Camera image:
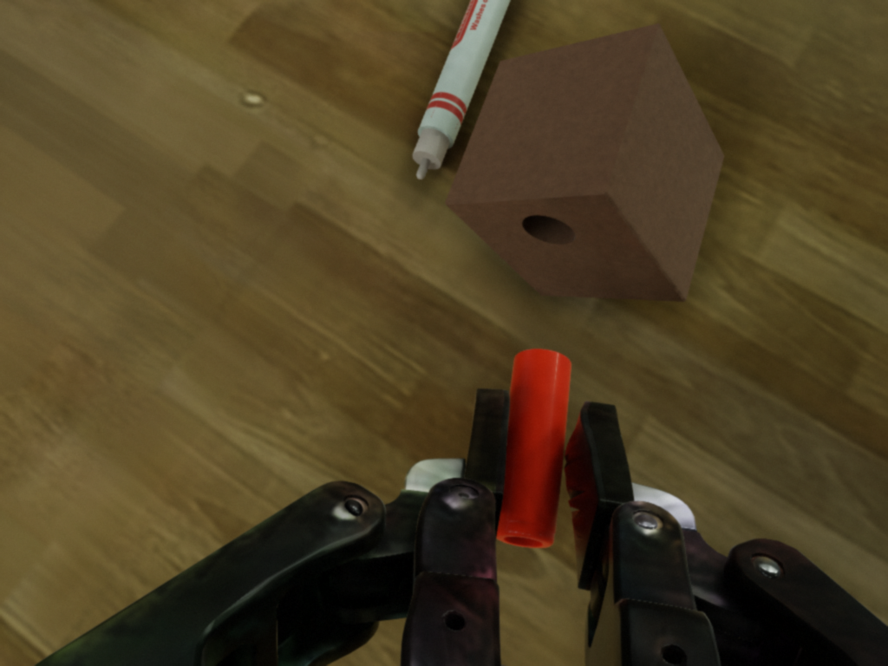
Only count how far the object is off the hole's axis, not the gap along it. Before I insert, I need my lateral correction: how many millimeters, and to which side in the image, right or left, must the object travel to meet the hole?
9.2 mm, left
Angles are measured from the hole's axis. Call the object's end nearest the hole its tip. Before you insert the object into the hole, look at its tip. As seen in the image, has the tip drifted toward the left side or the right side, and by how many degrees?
The left side, 10 degrees
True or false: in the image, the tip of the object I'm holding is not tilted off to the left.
False
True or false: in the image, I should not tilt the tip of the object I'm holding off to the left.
True
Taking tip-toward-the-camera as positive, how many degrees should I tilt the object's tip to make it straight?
10 degrees
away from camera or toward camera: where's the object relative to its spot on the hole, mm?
toward camera, 3.8 mm
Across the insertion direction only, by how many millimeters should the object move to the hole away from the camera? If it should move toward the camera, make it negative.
+3.8 mm
